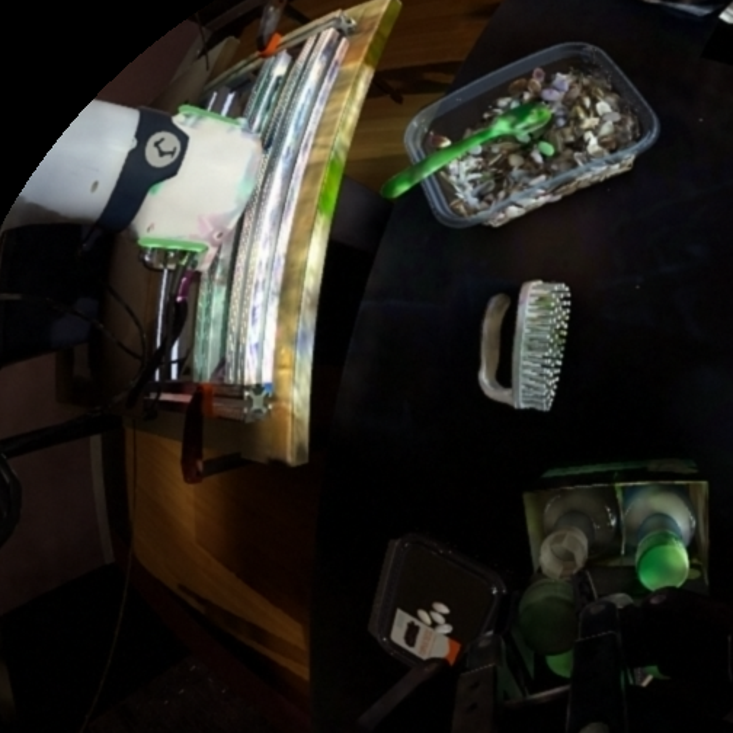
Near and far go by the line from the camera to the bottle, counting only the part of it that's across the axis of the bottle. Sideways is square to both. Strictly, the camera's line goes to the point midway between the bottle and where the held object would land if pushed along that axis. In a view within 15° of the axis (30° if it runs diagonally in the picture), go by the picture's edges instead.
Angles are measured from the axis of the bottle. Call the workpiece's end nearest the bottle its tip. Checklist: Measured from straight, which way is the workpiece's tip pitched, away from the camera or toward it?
The tip is pitched 10° away from the camera.
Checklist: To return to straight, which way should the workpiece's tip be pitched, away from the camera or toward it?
The tip should be pitched 10° toward the camera.
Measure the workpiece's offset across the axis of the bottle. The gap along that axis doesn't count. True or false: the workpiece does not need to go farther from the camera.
True
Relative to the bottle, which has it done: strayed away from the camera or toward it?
away
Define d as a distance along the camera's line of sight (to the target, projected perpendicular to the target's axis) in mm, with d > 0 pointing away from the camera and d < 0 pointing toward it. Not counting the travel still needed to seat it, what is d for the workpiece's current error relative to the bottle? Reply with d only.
2.2
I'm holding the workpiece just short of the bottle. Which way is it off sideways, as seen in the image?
Right.
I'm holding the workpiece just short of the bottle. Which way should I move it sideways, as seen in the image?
Left.
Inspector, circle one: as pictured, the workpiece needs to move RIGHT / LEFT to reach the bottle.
Left
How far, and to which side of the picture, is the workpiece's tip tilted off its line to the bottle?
9° to the left
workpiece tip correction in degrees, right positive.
9
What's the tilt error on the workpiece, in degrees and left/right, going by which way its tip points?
9° left
